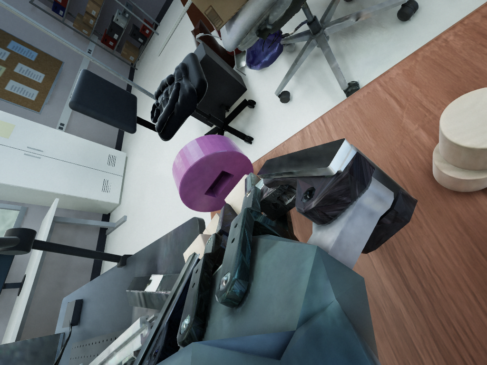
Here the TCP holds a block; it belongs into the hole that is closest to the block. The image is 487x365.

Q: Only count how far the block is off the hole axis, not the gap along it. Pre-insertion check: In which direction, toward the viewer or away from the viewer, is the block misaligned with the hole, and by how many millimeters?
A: Toward the viewer, 12.8 mm
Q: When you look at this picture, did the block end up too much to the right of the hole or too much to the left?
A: right
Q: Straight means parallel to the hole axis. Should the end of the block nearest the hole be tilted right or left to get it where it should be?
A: right
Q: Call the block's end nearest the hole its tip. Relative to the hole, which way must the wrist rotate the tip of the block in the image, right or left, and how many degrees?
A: Right, 7 degrees
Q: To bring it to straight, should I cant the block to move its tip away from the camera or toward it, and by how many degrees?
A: Tip away from the camera, 13°
